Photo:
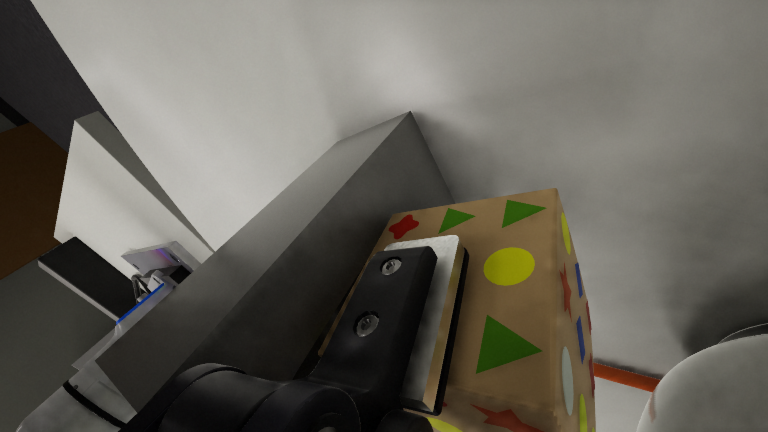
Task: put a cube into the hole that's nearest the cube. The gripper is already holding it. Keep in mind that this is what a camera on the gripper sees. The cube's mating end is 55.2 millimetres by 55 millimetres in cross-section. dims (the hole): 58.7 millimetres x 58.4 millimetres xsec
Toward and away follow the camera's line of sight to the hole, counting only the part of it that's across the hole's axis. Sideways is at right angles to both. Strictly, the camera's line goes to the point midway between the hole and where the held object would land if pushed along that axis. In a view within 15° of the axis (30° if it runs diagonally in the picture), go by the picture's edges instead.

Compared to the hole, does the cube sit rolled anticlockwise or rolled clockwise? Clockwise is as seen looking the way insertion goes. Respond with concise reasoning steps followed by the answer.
Across its leading end, its midline runs from (365, 399) to (422, 261)
Matched to the hole, that would run from (363, 397) to (423, 263)
So it's rolled about 2° anticlockwise
Answer: anticlockwise
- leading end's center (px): (398, 319)
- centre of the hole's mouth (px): (392, 345)
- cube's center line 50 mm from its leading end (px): (558, 336)
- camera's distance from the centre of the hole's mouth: 11.4 cm
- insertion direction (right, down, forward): [-0.77, 0.12, 0.63]
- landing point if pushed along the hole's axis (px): (394, 318)
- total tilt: 1 deg
